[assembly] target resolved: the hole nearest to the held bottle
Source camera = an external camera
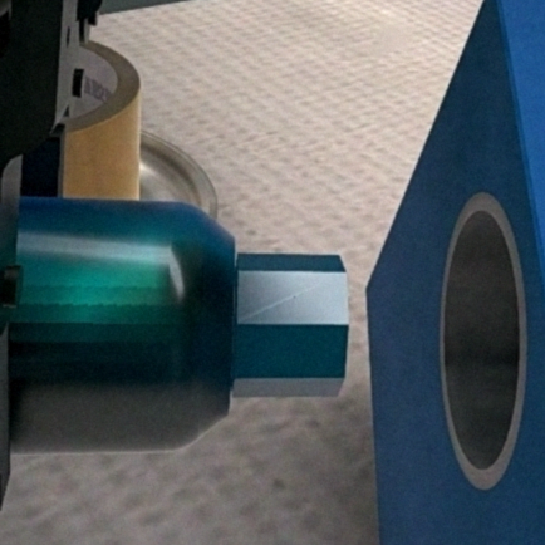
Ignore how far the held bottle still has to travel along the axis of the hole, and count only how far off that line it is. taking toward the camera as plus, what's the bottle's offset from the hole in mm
-2 mm
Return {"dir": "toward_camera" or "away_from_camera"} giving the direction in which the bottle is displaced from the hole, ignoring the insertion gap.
{"dir": "away_from_camera"}
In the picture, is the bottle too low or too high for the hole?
It's too high in the picture.
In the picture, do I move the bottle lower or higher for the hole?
Move it lower in the picture.
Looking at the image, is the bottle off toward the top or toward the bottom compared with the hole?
It's off toward the top of the image.
